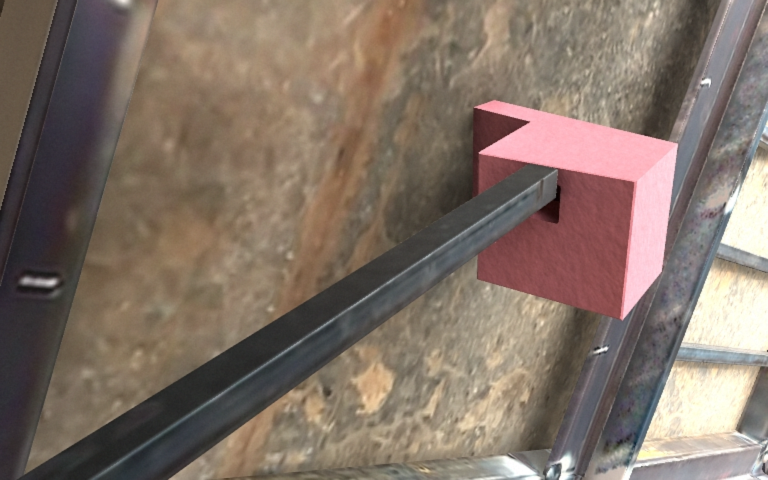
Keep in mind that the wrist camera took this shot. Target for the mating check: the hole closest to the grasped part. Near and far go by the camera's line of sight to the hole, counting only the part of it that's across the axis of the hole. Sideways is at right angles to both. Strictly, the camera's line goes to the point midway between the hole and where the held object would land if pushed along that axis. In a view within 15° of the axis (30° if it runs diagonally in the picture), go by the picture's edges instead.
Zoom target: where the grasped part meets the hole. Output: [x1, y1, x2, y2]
[460, 100, 610, 250]
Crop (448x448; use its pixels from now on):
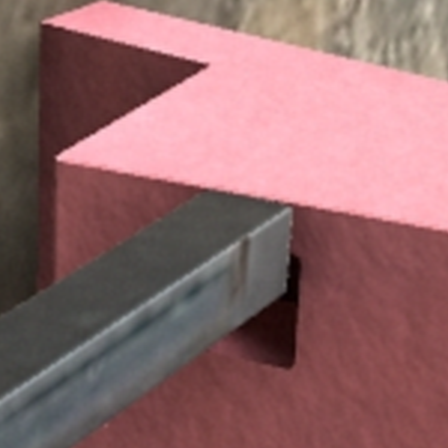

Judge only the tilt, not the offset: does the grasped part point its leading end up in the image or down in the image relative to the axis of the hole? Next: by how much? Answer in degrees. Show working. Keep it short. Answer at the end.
Leading end at (247, 240)
30 mm back along its center line: (121, 324)
If it were straight, that would be at (124, 329)
The difference has a component of 5.8 px up in the image
At about 9.42 px/mm, that's 5.8 / 9.42 = 0.6 mm
Its back end leans asin(0.6 / 30) = 1° that way, so its leading end points down in the image
Answer: down, 1 degree

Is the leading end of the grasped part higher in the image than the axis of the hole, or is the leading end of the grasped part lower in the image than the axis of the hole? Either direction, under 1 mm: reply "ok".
higher

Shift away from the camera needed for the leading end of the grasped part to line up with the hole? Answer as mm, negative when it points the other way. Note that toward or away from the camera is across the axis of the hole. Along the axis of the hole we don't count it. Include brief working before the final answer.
Leading end at (247, 240), hole at (240, 301)
Gap along the axis ≈ 1.7 mm
Pushed straight in, it lands at (253, 235)
Its miss has a component of 51.1 px towards the camera
Scale that way ≈ 7.37 px/mm
Offset = 51.1 / 7.37 = 6.9 mm
Answer: 6.9

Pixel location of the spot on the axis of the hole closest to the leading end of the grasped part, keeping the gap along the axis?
(233, 306)
